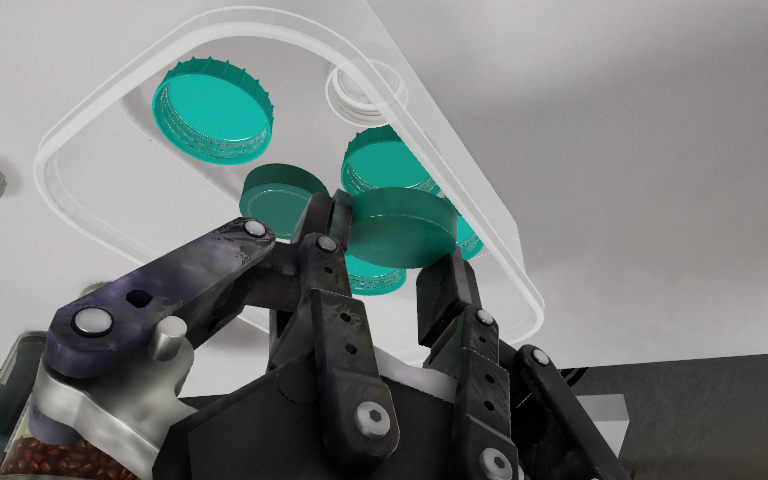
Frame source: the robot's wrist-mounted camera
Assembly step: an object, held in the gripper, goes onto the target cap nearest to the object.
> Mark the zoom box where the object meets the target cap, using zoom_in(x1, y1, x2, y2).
zoom_in(310, 80, 560, 330)
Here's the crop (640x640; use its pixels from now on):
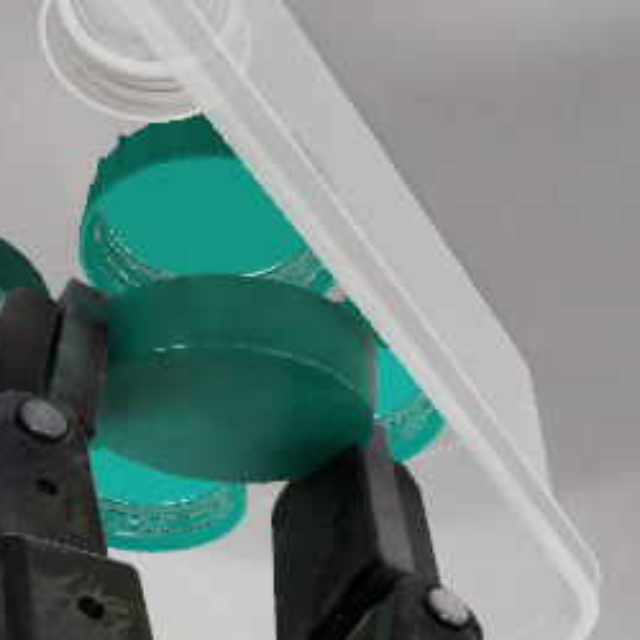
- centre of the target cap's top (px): (211, 256)
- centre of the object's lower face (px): (229, 356)
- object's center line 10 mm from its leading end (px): (223, 420)
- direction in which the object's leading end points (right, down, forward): [0.09, -0.88, 0.46]
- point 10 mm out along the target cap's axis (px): (209, 306)
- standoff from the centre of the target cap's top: 23 mm
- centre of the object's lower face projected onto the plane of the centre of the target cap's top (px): (231, 234)
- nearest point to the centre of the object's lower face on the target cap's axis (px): (207, 377)

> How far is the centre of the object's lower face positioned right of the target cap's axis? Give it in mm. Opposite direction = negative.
3

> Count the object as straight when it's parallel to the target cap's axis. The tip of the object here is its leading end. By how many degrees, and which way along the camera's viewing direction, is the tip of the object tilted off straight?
8° toward the camera

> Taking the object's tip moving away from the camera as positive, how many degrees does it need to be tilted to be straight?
8°

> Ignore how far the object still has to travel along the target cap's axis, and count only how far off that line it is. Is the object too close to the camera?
Yes.

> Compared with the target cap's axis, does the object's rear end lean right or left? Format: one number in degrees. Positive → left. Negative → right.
3

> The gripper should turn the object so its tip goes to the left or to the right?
So the tip goes to the left.
